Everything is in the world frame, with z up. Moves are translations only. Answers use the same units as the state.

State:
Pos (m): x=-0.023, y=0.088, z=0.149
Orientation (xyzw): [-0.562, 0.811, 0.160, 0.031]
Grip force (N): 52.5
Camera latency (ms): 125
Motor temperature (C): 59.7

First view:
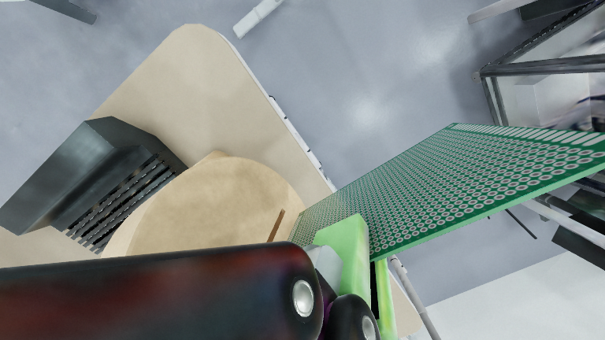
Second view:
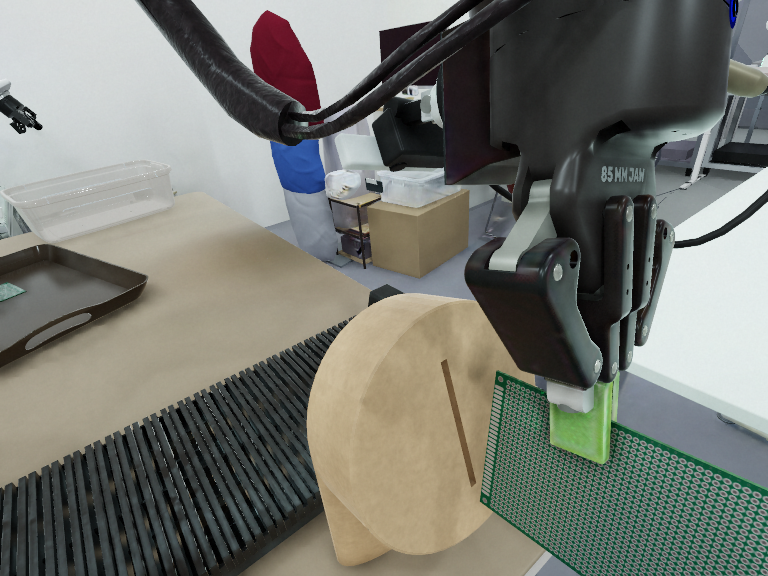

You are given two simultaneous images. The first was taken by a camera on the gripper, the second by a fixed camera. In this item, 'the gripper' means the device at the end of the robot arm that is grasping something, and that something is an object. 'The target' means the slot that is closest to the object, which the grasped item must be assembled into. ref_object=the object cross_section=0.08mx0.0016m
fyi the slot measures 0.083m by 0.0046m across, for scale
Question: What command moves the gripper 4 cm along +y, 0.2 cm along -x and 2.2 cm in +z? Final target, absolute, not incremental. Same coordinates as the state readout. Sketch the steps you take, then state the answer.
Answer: Now at x=-0.023, y=0.088, z=0.149
Move by x=-0.002, y=0.040, z=0.022
x: -0.023 - 0.002 = -0.025
y: 0.088 + 0.040 = 0.128
z: 0.149 + 0.022 = 0.171
So: x=-0.025, y=0.128, z=0.171
